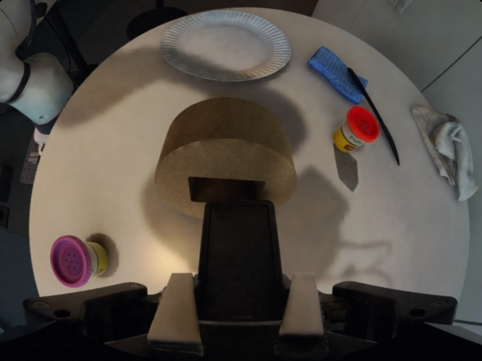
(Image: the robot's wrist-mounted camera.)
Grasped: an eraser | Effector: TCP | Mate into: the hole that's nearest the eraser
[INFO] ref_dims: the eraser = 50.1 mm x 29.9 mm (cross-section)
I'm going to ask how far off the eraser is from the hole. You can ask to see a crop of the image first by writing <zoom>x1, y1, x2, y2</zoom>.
<zoom>130, 140, 330, 340</zoom>
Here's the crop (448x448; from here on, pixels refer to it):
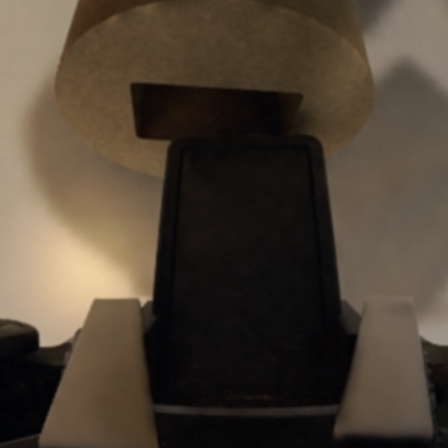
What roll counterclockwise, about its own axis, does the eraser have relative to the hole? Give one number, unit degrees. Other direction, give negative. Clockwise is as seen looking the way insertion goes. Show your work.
Across its leading end, its midline runs from (178, 158) to (311, 157)
Matched to the hole, that would run from (178, 153) to (310, 162)
So it's rolled about 8° counterclockwise
=> 8
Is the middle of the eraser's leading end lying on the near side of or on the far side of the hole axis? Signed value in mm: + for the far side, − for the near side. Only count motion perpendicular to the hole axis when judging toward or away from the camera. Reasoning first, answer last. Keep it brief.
Leading end at (245, 158), hole at (213, 118)
Gap along the axis ≈ 10.7 mm
Pushed straight in, it lands at (244, 132)
Its miss has a component of 14.4 px to the far side
Scale that way ≈ 1.5 px/mm
Offset = 14.4 / 1.5 = 9.6 mm
=> 9.6
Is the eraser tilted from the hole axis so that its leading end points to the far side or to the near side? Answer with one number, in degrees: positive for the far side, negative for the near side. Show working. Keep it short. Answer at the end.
If it were straight, the eraser would be seen about 62° from end-on
It's seen about 56° from end-on
Its tail end leans 62 - 56 = 6° to the near side, so its leading end points to the far side
=> 6
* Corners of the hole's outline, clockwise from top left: (129, 81), (304, 93), (282, 147), (136, 138)
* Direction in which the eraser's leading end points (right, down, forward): [-0.01, -0.74, 0.67]
